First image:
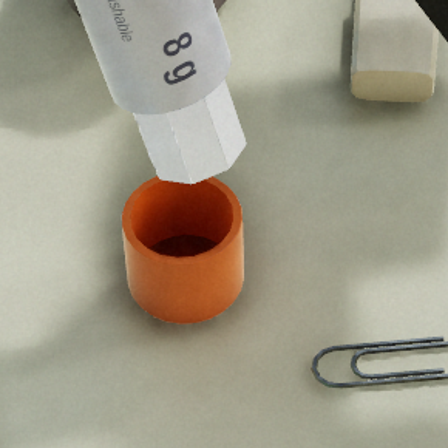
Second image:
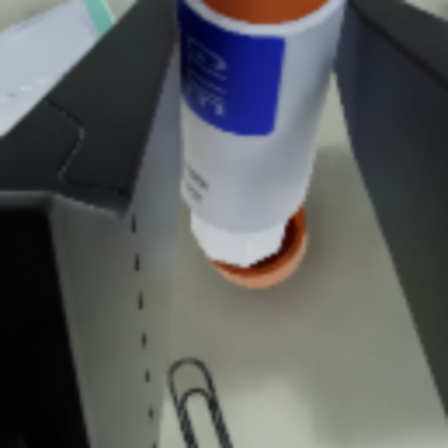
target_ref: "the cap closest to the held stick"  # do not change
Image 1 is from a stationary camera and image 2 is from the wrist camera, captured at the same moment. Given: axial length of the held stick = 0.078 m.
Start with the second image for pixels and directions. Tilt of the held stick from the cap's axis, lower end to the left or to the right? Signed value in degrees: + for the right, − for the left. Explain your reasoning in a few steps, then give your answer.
Lower end at (239, 223)
50 mm back along its center line: (255, 46)
If it were straight, that would be at (204, 144)
The difference has a component of 53.3 px to the right
At about 8.06 px/mm, that's 53.3 / 8.06 = 6.6 mm
Its upper end leans asin(6.6 / 50) = 8° that way, so its lower end points to the left
So: -8

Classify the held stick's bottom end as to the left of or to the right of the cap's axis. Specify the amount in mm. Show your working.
Lower end at (239, 223), cap at (251, 224)
Gap along the axis ≈ 19.4 mm
Pushed straight in, it lands at (247, 242)
Its miss has a component of 4.3 px to the left
Scale that way ≈ 5.09 px/mm
Offset = 4.3 / 5.09 = 0.8 mm
So: left, 0.8 mm

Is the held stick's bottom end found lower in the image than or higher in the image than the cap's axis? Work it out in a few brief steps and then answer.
Lower end at (239, 223), cap at (251, 224)
Gap along the axis ≈ 19.4 mm
Pushed straight in, it lands at (247, 242)
Its miss has a component of 18.3 px toward the bottom of the picture
Scale that way ≈ 4.91 px/mm
Offset = 18.3 / 4.91 = 3.7 mm
So: lower

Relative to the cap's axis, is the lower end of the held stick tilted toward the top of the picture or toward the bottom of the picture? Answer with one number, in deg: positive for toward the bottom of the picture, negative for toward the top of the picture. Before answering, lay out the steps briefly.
Lower end at (239, 223)
50 mm back along its center line: (255, 46)
If it were straight, that would be at (204, 144)
The difference has a component of 100.6 px toward the top of the picture
At about 7.55 px/mm, that's 100.6 / 7.55 = 13.3 mm
Its upper end leans asin(13.3 / 50) = 15° that way, so its lower end points toward the bottom of the picture
So: 15
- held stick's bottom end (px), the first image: (198, 151)
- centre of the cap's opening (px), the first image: (181, 216)
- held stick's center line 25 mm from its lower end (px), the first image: (156, 34)
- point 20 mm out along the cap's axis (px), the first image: (177, 142)
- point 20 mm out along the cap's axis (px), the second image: (243, 202)
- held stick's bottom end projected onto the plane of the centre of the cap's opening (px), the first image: (201, 222)
